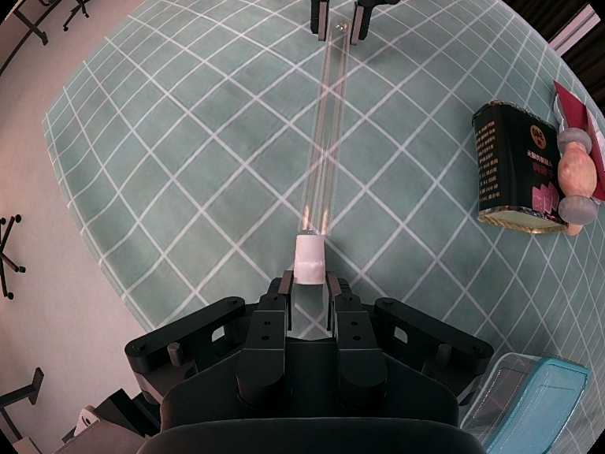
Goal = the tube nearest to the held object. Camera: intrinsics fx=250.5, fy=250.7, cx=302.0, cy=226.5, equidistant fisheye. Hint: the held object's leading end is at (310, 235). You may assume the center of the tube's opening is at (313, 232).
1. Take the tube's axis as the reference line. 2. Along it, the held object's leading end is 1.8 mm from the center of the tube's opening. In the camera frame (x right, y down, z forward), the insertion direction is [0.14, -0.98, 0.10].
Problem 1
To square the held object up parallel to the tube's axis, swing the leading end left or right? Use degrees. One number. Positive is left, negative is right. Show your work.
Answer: Leading end at (310, 235)
20 mm back along its center line: (309, 269)
If it were straight, that would be at (305, 268)
The difference has a component of 4.1 px right
At about 1.68 px/mm, that's 4.1 / 1.68 = 2.4 mm
Its rear end leans asin(2.4 / 20) = 7° that way, so its leading end points left
Answer: -7
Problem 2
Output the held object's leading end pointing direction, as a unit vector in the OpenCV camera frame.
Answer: [0.02, -1.00, 0.09]
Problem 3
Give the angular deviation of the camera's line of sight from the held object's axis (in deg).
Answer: 87
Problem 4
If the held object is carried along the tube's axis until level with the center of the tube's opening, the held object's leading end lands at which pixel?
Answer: (310, 232)
